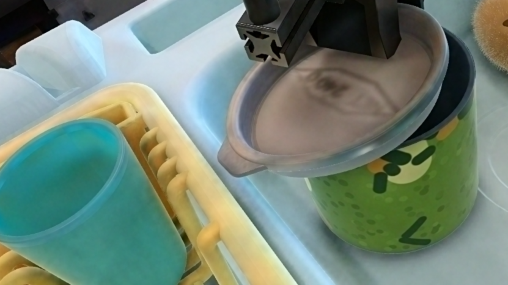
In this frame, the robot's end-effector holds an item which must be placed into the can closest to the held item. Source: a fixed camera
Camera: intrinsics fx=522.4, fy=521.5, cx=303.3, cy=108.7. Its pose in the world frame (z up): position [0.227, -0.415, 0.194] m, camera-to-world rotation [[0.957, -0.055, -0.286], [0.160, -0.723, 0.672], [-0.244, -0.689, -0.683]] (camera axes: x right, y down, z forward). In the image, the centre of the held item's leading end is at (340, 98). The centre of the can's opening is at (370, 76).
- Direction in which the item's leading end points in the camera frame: [0.42, 0.70, 0.58]
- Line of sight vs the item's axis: 54°
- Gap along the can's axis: 8 mm
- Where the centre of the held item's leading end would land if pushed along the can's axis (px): (346, 118)
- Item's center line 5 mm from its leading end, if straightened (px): (337, 86)
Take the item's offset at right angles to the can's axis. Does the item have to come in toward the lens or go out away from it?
out
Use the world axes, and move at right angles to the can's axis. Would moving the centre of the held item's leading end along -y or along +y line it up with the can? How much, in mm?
18 mm +y
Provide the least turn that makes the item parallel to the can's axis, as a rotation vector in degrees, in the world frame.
[3, 11, 0]
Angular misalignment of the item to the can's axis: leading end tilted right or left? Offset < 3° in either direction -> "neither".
Right
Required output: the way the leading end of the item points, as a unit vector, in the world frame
[0.20, -0.05, -0.98]
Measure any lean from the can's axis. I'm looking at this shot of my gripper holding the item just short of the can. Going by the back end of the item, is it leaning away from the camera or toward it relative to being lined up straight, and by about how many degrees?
Away from the camera, 6°
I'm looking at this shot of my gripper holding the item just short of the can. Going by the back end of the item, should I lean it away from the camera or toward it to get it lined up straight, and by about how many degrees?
Toward the camera, 6°
